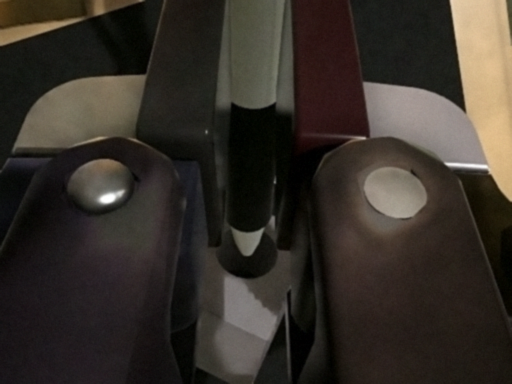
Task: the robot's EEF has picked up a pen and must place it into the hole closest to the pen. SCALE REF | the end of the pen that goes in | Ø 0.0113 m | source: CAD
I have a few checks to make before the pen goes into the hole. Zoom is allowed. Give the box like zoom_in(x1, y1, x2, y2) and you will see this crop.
zoom_in(140, 160, 340, 360)
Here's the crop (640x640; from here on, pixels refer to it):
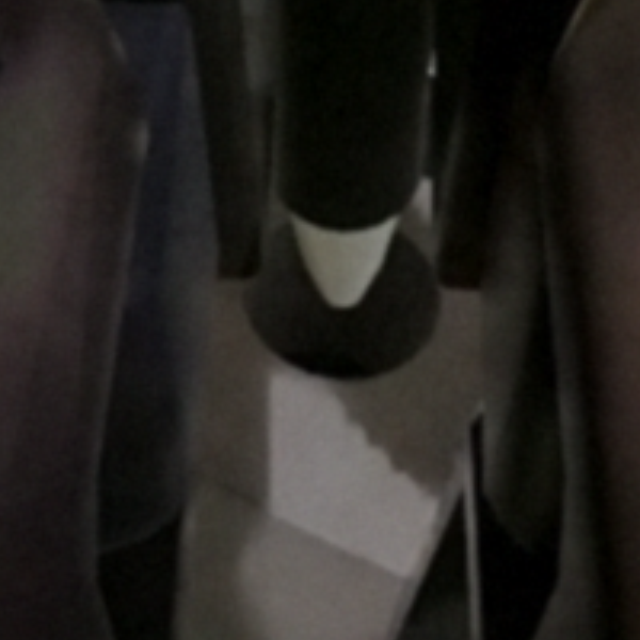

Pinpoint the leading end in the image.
(342, 288)

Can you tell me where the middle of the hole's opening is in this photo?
(342, 292)

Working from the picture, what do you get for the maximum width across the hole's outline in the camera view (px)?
200 px

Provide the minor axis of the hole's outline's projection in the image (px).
166 px

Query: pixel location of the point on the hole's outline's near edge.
(325, 378)

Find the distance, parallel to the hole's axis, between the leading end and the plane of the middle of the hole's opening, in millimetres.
1.0 mm

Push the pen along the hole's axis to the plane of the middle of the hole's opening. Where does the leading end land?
(341, 294)

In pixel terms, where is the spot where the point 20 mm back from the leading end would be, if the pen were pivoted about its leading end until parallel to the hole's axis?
(372, 134)

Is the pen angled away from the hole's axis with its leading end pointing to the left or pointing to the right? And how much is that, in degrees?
right, 5 degrees

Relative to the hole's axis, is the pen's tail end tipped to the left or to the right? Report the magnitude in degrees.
left, 5 degrees

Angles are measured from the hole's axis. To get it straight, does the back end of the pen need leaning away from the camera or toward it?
Away from the camera

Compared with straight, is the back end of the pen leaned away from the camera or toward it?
Toward the camera

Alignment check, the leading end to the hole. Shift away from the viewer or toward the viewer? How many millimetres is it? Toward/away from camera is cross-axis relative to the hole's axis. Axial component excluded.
away, 0.3 mm
